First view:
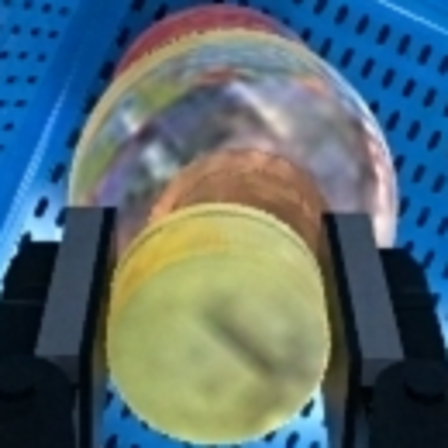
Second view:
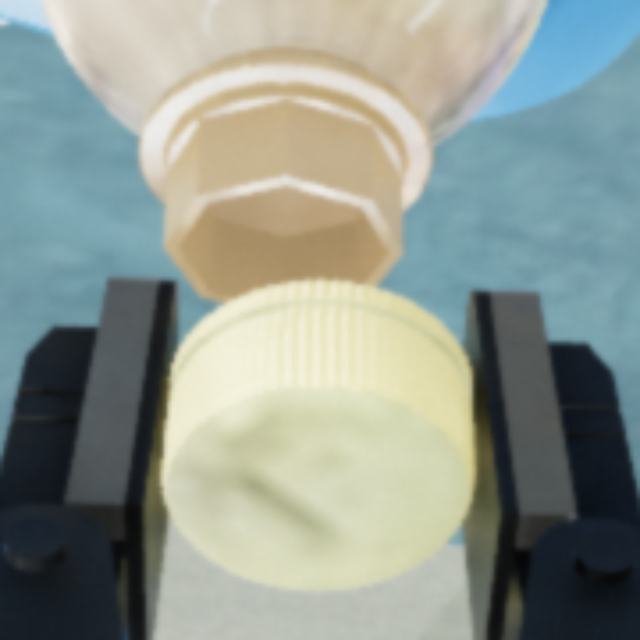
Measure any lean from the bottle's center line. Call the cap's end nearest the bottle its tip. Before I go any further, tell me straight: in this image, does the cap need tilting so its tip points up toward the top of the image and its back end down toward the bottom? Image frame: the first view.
No
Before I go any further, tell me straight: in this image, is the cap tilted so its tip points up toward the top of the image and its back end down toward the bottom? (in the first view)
Yes
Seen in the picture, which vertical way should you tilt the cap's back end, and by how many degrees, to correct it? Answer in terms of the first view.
Up, 13.6°
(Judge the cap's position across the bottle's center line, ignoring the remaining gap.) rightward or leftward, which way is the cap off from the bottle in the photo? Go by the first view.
leftward
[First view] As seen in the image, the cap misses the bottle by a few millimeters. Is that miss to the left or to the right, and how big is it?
To the left, 4.2 mm
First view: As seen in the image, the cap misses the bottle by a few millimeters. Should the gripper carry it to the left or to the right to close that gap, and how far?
To the right, 4.2 mm
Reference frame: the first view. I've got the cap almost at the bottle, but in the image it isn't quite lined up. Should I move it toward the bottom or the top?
top
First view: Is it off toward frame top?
No
